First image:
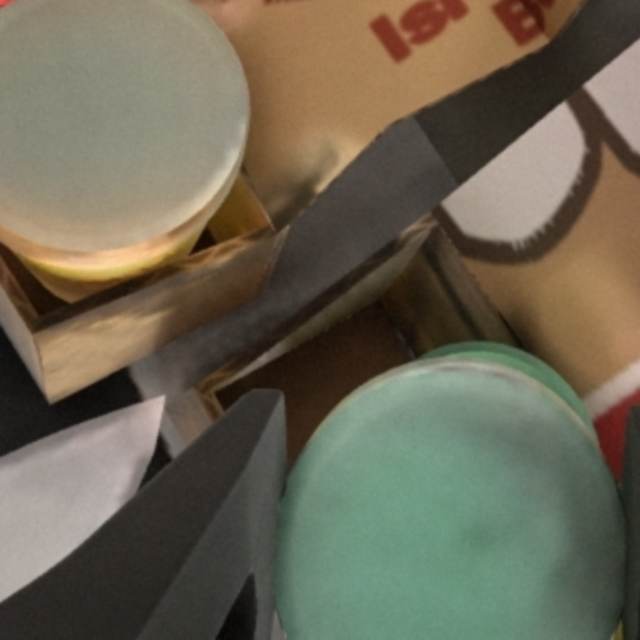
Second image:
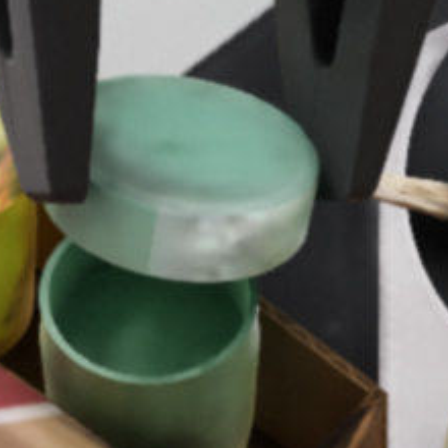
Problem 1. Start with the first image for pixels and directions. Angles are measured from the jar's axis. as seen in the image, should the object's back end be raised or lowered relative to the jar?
it should be raised.

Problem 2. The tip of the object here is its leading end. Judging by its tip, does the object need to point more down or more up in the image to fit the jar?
down

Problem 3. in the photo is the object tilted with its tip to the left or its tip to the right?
right

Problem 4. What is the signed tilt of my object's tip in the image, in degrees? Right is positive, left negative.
13°

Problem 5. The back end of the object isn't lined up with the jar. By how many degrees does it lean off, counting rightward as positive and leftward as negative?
-13°

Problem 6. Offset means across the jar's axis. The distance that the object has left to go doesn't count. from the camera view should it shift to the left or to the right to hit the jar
to the right

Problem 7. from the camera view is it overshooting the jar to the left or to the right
to the left

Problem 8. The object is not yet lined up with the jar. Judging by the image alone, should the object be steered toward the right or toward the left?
Toward the right

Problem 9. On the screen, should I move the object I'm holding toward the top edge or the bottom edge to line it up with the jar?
top

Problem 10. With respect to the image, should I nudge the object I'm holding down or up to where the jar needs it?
up
